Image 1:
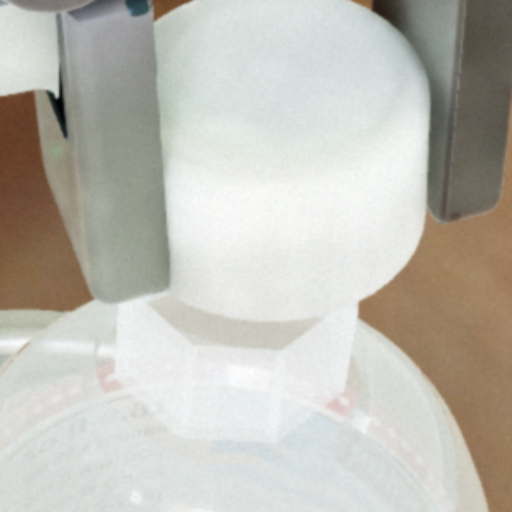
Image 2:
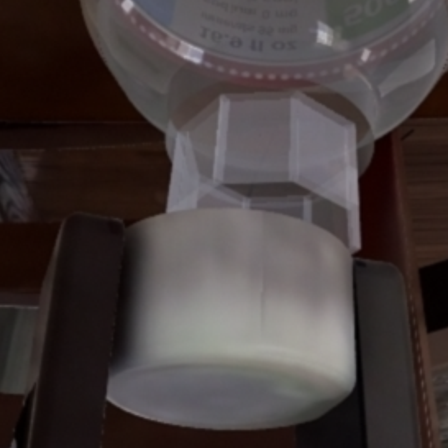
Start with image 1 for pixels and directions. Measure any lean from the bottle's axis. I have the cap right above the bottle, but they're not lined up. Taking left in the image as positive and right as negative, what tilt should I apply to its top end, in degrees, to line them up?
-5°
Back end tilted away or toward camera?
away
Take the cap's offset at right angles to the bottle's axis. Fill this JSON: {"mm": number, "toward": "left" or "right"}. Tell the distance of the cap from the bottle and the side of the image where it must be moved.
{"mm": 2.3, "toward": "left"}
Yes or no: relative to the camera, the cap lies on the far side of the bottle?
Yes
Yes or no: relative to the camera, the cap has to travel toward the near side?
Yes
